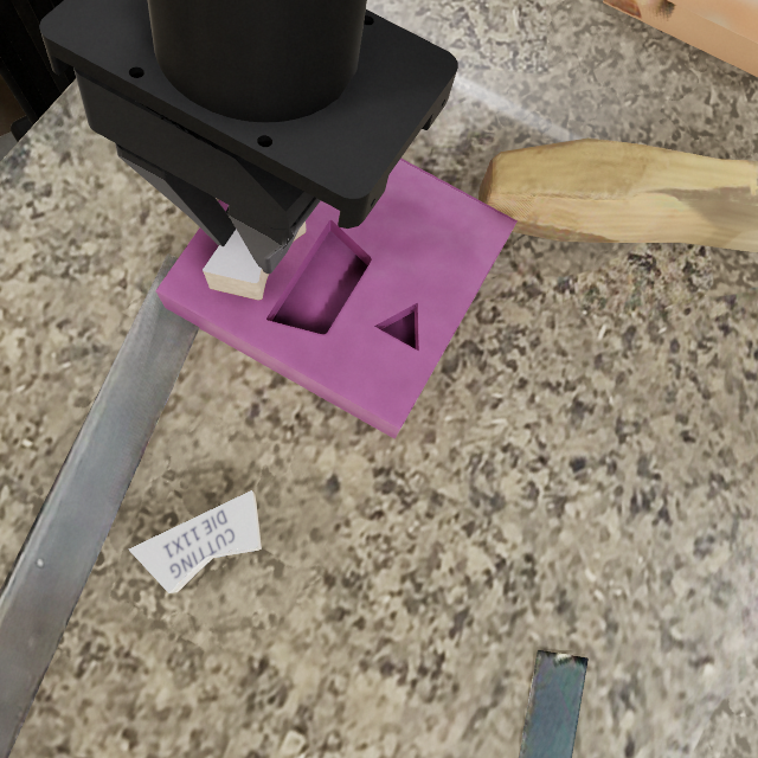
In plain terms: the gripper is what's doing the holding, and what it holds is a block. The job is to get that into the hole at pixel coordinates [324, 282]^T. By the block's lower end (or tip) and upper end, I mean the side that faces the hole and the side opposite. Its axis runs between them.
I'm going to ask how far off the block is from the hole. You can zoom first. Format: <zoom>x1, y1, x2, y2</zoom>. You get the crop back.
<zoom>140, 120, 510, 490</zoom>
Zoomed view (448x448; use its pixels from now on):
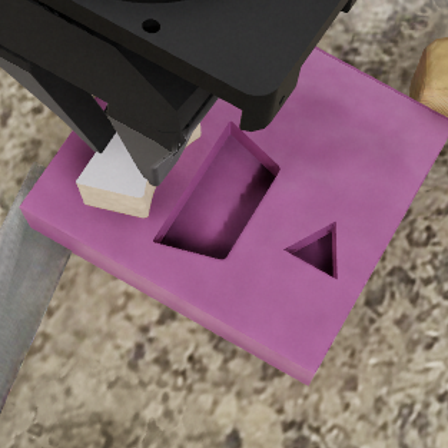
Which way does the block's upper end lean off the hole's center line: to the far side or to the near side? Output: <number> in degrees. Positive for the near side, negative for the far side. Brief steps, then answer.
If it were straight, the block would be seen about 24° from end-on
It's seen about 25° from end-on
Its upper end leans 25 - 24 = 1° to the far side, so its lower end points to the near side
Answer: -1
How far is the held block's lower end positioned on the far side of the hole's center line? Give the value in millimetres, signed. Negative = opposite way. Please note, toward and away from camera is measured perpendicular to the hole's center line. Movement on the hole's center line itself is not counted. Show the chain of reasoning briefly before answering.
Lower end at (148, 161), hole at (222, 196)
Gap along the axis ≈ 1.0 mm
Pushed straight in, it lands at (148, 162)
Its miss has a component of 39.1 px to the far side
Scale that way ≈ 2.73 px/mm
Offset = 39.1 / 2.73 = 14.3 mm
Answer: 14.3
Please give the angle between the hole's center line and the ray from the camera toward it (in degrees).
22
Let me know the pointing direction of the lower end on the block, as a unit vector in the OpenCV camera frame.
[-0.06, 0.27, 0.96]
